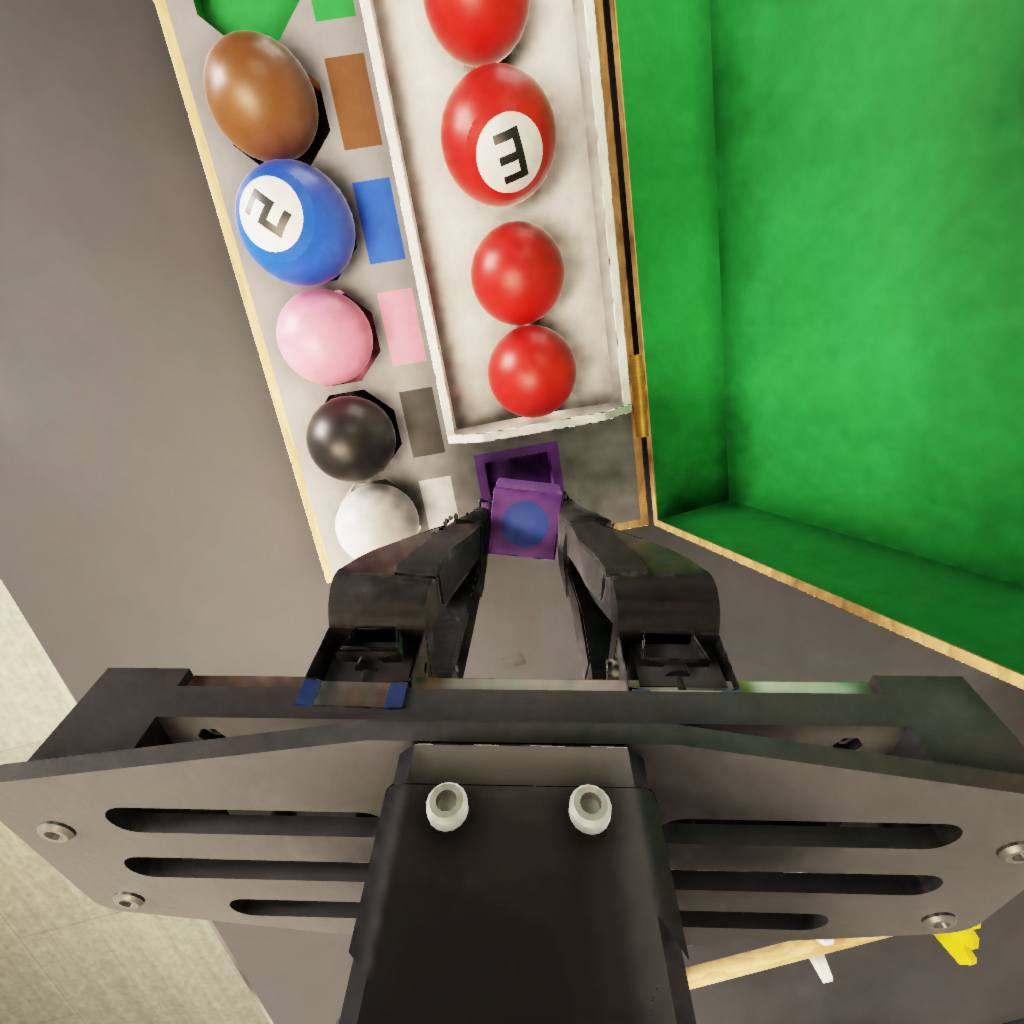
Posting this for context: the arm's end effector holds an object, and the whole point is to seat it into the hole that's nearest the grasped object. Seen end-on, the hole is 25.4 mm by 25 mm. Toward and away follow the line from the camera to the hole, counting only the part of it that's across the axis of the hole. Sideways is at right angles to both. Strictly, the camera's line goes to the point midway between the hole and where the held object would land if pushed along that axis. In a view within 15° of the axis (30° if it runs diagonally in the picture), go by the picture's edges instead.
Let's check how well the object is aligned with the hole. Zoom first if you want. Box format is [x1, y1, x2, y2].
[460, 400, 620, 560]
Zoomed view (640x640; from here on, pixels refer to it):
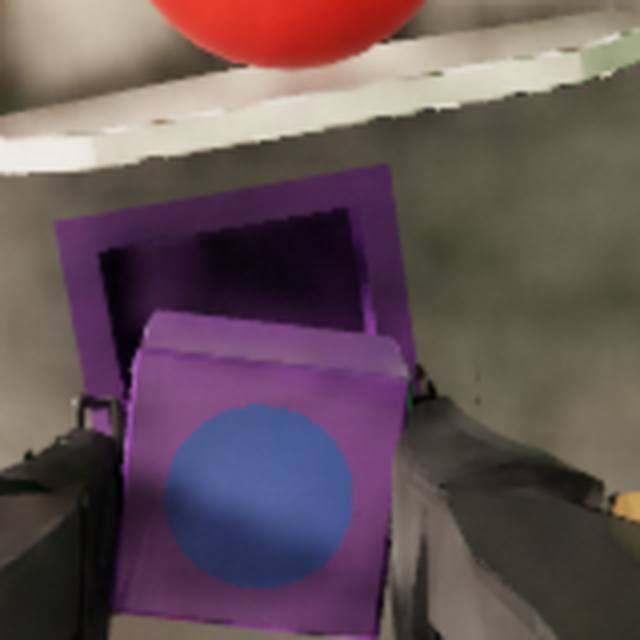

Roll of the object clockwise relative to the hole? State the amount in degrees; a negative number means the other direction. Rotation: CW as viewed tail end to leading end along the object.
+15

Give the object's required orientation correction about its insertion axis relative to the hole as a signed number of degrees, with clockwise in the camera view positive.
-15°

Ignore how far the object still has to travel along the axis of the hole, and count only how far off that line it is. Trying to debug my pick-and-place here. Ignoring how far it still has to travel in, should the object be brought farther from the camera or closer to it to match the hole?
Closer

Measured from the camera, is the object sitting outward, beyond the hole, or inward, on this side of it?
Outward

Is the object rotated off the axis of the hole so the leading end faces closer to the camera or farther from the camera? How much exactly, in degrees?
6° farther

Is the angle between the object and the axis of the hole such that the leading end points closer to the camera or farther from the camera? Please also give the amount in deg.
6° farther

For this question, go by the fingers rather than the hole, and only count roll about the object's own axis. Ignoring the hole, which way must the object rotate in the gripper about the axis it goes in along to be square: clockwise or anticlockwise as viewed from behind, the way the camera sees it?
anticlockwise

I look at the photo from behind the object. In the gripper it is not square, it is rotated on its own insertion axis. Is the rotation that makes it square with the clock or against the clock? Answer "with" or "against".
against

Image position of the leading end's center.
[260, 442]

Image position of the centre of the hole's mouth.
[247, 356]

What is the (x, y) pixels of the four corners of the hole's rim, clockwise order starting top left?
[96, 250], [362, 208], [393, 458], [137, 499]

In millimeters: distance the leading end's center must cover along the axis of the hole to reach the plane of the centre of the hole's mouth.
Can't tell exactly from nearly end-on: about 1 to 21 mm. A look from the side would help.

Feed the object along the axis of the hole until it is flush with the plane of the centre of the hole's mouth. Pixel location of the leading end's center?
[246, 403]

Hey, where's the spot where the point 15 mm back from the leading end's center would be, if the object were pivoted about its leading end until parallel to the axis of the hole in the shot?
[279, 492]
